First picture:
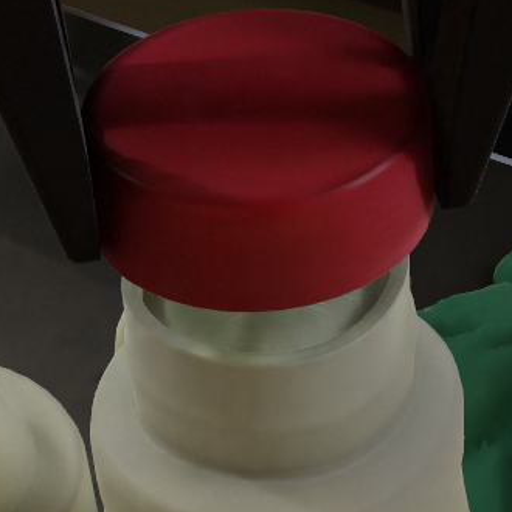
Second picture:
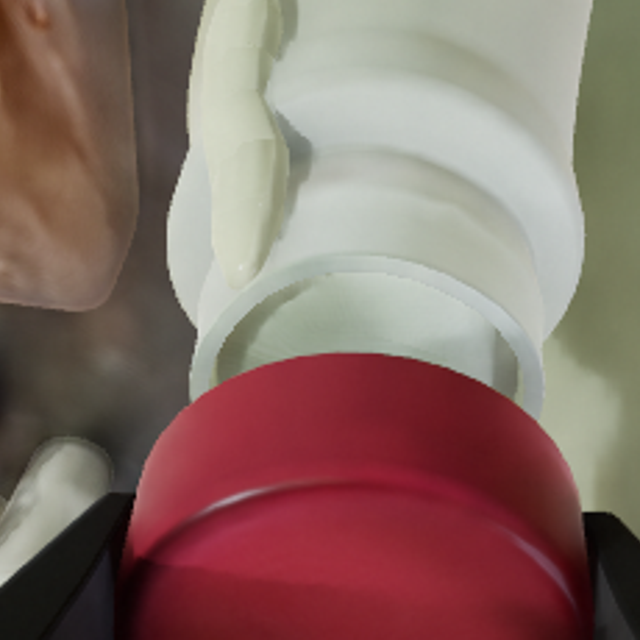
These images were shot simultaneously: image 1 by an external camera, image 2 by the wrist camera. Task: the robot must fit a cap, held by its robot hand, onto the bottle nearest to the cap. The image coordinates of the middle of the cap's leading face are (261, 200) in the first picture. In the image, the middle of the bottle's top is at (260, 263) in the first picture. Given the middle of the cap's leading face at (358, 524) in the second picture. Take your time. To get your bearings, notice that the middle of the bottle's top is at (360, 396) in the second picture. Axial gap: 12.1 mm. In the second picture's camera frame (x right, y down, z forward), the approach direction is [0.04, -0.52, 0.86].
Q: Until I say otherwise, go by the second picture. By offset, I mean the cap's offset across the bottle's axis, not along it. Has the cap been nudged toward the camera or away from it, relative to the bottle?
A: Away from it
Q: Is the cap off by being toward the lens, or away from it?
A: Away from the lens, 3.5 mm.
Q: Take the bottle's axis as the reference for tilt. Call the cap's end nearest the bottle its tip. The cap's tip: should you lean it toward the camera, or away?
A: toward
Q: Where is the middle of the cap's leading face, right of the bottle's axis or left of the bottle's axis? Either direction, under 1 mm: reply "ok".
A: ok
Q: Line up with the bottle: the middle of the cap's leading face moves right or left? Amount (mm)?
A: 0.5 mm left
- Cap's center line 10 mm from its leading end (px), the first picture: (255, 126)
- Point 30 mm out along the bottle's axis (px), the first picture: (242, 50)
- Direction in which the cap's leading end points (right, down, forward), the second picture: [0.04, -0.49, 0.87]
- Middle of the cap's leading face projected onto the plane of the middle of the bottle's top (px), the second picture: (363, 424)
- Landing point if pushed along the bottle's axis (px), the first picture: (268, 282)
